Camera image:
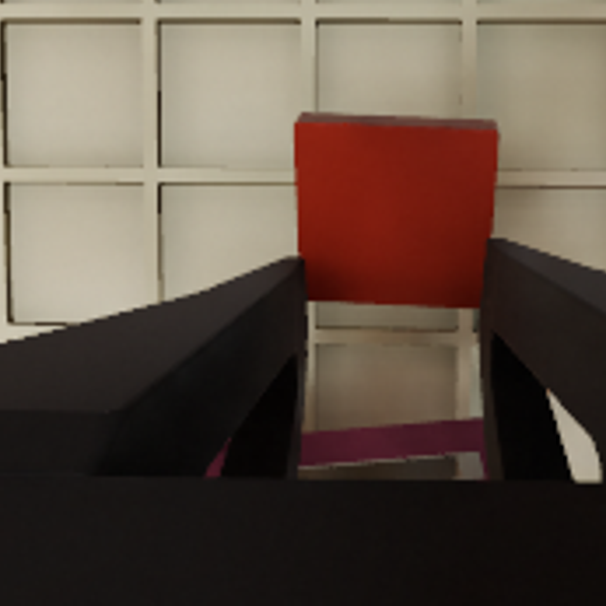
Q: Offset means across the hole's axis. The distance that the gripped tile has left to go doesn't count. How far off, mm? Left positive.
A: -5 mm
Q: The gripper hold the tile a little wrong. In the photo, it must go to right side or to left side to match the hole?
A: Left side
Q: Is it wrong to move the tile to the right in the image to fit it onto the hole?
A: Yes
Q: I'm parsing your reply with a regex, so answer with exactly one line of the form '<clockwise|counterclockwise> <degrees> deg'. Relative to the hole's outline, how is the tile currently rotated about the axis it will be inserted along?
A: clockwise 9 deg
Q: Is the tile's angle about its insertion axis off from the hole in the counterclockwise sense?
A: No.
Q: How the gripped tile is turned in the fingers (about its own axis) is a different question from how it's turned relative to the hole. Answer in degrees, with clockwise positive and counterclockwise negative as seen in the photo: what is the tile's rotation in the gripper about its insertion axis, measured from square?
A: +4°
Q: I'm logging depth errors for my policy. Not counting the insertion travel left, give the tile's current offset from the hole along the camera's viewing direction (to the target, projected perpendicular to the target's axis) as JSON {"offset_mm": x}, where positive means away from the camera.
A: {"offset_mm": 11}
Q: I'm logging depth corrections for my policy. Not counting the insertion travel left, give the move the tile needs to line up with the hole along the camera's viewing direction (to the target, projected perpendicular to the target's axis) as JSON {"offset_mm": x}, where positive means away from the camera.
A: {"offset_mm": -11}
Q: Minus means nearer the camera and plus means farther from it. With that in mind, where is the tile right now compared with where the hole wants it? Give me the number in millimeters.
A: +11 mm
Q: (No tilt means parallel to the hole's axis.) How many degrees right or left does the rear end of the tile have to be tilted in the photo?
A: 3° left.
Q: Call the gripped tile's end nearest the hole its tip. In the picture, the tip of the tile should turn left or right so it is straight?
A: right
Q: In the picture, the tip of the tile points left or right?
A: left
